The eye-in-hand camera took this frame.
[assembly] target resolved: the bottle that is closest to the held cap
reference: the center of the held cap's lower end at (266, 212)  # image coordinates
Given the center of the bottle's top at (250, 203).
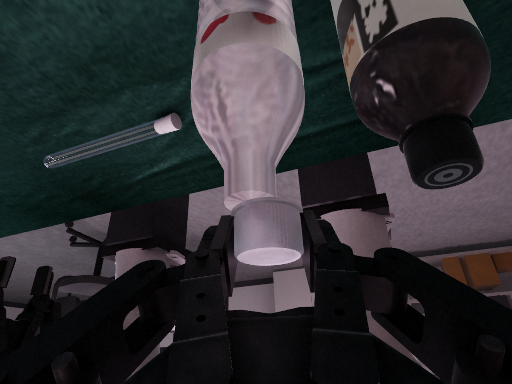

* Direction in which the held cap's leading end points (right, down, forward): [-0.03, -0.88, 0.46]
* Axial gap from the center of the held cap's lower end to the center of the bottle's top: 5.5 mm
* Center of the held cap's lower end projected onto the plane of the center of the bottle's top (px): (266, 202)
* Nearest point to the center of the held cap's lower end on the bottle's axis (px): (250, 213)

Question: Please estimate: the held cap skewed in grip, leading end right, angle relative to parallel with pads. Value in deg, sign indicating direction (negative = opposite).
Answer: 0

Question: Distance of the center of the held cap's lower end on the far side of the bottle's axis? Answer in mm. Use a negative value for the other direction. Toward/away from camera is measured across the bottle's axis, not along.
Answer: -0.2

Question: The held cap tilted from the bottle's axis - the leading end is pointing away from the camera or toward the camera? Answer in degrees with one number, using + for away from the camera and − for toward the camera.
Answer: 0
